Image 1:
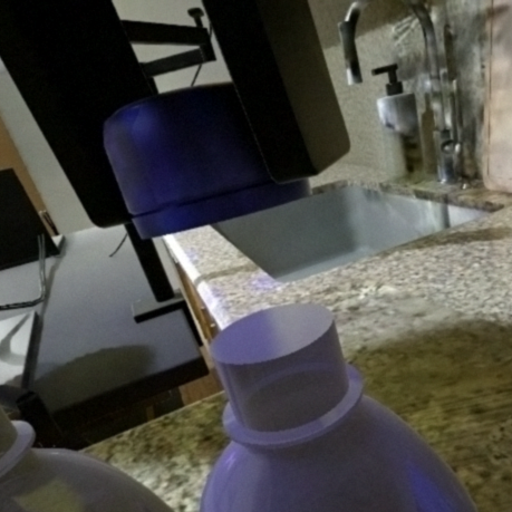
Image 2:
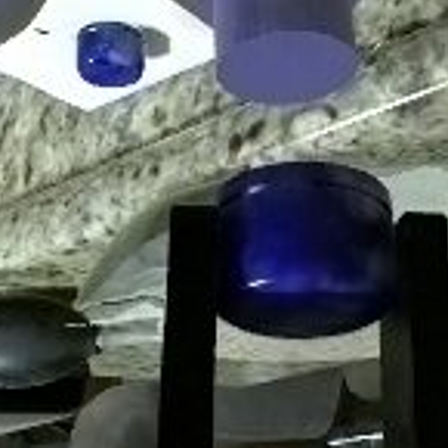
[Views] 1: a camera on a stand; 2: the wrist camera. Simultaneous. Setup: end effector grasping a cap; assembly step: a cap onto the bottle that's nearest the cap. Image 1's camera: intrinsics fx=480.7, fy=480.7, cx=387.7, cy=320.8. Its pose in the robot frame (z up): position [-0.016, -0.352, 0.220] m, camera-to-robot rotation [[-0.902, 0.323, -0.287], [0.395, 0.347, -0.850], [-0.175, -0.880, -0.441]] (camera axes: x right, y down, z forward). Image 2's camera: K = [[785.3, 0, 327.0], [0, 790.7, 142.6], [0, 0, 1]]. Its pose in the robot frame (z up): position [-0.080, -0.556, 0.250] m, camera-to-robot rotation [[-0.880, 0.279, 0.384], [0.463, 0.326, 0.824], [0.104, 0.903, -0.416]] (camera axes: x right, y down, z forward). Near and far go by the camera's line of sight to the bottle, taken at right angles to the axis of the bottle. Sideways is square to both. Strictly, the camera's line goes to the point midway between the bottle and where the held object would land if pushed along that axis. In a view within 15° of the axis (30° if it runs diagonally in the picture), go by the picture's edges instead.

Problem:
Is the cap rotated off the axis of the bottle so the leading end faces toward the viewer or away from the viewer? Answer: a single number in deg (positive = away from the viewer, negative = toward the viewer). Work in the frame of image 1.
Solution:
-8

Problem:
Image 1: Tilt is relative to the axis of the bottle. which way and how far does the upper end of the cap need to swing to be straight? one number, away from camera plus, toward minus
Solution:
-8°

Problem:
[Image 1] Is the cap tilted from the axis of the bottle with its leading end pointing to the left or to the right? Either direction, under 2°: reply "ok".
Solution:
ok

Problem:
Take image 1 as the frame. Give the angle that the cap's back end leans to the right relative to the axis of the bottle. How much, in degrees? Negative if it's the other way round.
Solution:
-1

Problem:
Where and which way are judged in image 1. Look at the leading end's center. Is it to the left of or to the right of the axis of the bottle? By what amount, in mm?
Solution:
left, 0.8 mm

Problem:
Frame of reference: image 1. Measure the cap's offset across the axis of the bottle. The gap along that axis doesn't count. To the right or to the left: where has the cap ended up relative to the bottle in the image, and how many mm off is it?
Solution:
To the left, 0.8 mm
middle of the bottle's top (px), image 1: (271, 329)
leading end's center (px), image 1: (230, 214)
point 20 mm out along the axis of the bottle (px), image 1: (242, 237)
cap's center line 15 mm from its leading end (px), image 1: (200, 127)
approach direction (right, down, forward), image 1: [0.17, 0.88, 0.44]
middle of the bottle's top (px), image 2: (287, 71)
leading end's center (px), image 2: (301, 206)
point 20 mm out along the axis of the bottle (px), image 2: (297, 173)
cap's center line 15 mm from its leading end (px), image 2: (303, 290)
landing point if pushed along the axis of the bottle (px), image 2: (289, 77)
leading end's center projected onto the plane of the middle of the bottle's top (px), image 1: (269, 335)
